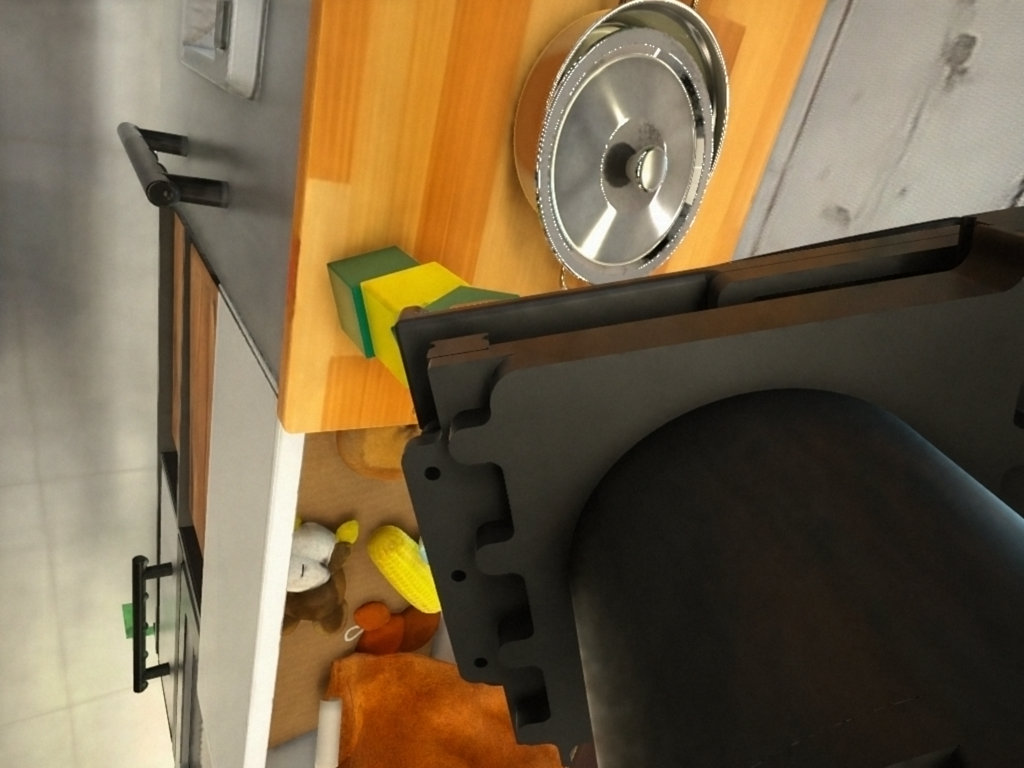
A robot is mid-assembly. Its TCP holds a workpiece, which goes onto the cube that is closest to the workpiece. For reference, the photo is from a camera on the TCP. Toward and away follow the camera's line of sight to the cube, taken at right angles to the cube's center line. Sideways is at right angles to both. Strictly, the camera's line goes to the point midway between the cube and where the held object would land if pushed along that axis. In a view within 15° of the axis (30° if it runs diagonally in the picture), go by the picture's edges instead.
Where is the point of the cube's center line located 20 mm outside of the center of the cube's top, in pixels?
(469, 364)

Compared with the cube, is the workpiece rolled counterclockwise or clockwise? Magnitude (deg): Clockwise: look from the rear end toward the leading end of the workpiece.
Counterclockwise, 9°

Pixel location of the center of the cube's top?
(440, 339)

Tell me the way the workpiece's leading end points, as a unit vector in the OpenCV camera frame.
[-0.65, -0.21, 0.73]

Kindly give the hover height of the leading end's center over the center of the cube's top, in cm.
0.88 cm

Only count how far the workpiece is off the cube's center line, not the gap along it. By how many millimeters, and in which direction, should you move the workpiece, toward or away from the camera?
4.7 mm away from the camera

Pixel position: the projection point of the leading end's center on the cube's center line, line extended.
(452, 349)

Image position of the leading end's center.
(441, 344)

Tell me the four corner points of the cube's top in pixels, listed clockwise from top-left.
(392, 312), (475, 286), (482, 362), (406, 390)

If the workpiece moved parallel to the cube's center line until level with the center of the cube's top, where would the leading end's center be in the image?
(429, 334)
